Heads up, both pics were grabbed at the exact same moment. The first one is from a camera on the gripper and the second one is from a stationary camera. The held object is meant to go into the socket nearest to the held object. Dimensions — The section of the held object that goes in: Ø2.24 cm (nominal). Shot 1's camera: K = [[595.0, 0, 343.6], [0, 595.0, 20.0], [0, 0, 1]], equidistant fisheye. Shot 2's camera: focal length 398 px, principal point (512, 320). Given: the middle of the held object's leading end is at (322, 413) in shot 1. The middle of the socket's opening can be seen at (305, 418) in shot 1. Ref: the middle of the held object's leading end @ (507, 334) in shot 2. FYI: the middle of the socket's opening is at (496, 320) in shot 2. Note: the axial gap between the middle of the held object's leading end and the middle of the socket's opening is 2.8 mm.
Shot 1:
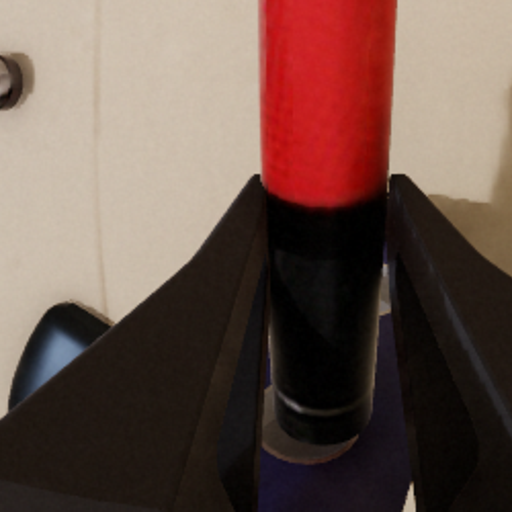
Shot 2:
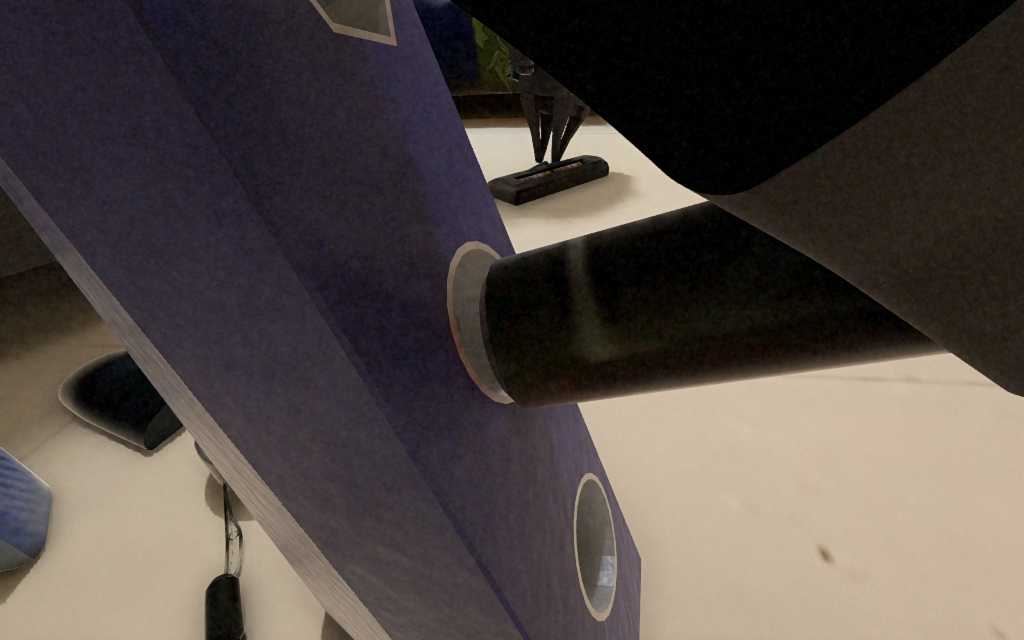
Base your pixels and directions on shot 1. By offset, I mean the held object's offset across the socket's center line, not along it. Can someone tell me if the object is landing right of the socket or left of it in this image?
It's landing right of it.
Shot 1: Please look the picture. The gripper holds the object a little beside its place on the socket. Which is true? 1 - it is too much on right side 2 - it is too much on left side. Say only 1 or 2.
1
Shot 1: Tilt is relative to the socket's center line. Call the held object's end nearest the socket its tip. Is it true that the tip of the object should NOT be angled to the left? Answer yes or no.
no
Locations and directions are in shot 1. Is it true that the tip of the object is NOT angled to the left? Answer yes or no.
yes
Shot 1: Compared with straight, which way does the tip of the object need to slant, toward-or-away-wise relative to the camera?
Away from the camera
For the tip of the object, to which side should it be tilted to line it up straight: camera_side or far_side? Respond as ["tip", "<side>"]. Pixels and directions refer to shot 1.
["tip", "far_side"]
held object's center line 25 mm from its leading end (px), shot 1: (322, 340)
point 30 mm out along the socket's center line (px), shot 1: (311, 339)
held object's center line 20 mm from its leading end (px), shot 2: (644, 306)
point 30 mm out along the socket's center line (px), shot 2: (697, 269)
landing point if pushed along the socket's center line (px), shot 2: (491, 338)
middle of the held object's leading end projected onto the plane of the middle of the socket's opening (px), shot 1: (321, 419)
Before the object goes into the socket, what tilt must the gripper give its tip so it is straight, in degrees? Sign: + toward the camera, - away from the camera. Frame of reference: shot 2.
-6°
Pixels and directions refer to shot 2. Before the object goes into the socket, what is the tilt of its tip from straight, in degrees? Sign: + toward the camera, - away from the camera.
+6°
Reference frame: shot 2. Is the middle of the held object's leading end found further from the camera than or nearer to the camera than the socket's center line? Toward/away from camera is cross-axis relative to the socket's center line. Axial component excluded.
nearer
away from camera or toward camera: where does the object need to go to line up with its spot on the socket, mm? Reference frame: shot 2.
away from camera, 3.0 mm
